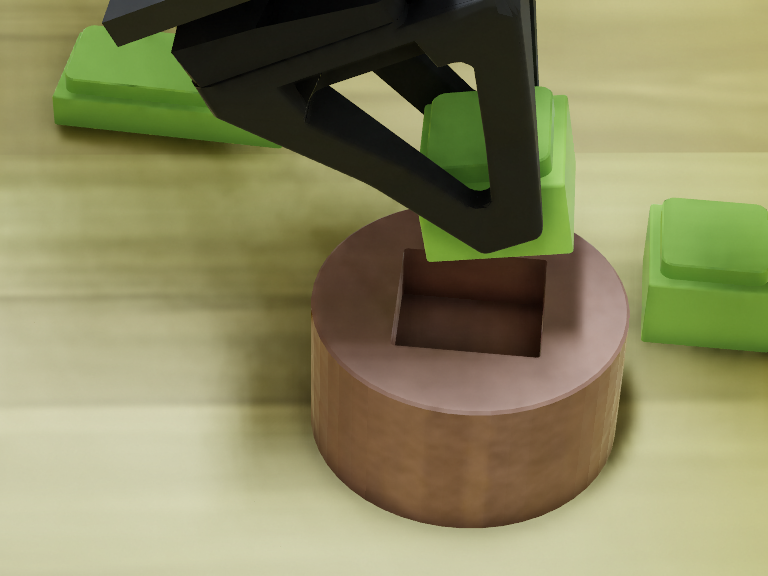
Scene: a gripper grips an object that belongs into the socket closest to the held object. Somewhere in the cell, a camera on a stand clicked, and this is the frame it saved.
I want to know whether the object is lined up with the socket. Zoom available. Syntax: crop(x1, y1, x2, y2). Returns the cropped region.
crop(250, 100, 660, 510)
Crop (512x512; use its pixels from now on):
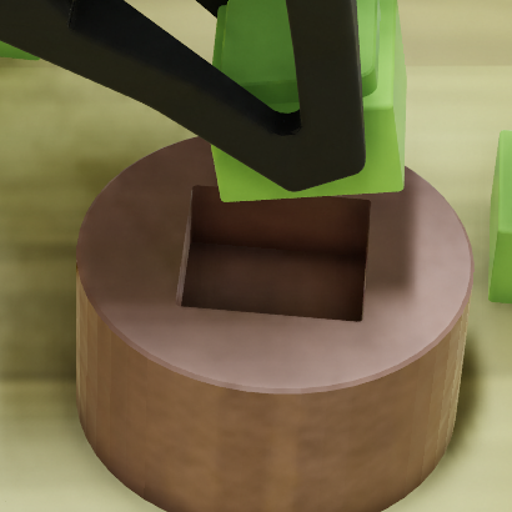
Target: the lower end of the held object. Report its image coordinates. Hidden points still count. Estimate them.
[315, 138]
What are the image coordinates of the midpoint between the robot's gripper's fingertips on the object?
[327, 119]
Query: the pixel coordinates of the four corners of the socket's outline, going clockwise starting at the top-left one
[192, 184], [371, 199], [362, 322], [174, 305]
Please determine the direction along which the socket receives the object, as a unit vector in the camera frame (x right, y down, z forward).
[-0.02, 0.75, 0.66]
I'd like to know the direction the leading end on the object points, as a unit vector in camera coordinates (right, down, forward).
[0.15, 0.74, 0.65]
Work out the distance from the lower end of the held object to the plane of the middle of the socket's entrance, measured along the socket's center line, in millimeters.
27.2
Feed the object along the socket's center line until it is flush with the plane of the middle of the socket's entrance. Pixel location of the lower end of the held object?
[306, 253]
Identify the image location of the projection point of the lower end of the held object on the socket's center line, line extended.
[283, 136]
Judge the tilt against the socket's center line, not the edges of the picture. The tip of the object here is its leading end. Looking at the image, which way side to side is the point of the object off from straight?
Right
